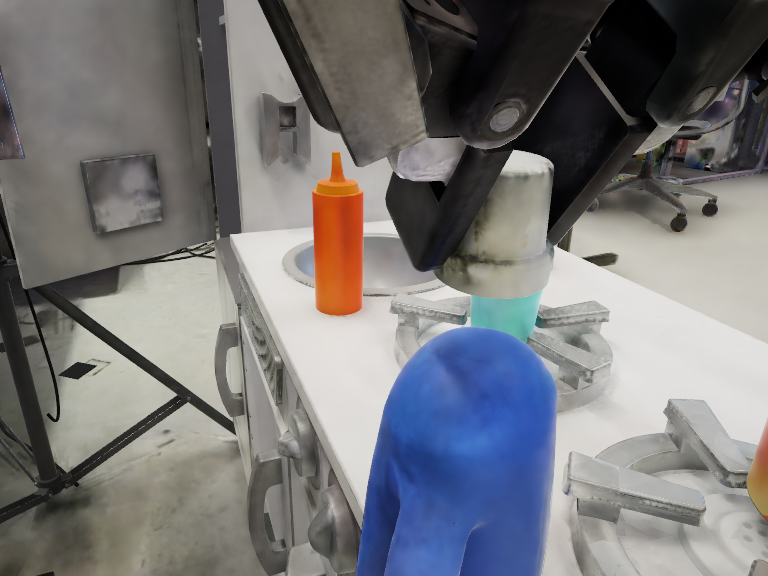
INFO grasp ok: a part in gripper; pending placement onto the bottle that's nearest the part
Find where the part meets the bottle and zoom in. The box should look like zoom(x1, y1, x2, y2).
zoom(350, 110, 630, 390)
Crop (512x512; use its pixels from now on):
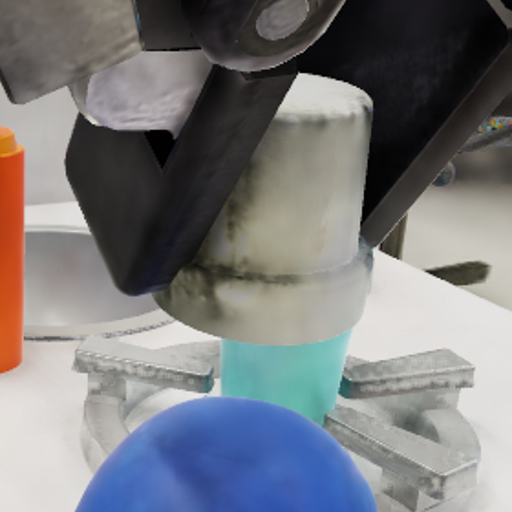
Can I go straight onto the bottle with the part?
Not yet. Tilt the part's top 6° away from the camera, pivoting on its leading end. Then slide it straight on.
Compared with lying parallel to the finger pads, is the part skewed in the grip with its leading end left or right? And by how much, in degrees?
Left, 1°
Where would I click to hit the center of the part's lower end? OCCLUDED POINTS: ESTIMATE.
(254, 295)
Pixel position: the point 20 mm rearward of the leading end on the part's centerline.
(276, 134)
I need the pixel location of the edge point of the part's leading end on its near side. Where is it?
(250, 345)
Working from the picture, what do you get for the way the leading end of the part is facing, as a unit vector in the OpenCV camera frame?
[-0.03, 0.88, 0.47]
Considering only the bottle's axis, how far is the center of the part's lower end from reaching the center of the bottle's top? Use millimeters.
18 mm
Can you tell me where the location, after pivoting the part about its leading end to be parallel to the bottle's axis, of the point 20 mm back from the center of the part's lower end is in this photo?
(271, 129)
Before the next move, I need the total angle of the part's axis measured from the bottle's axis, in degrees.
6°
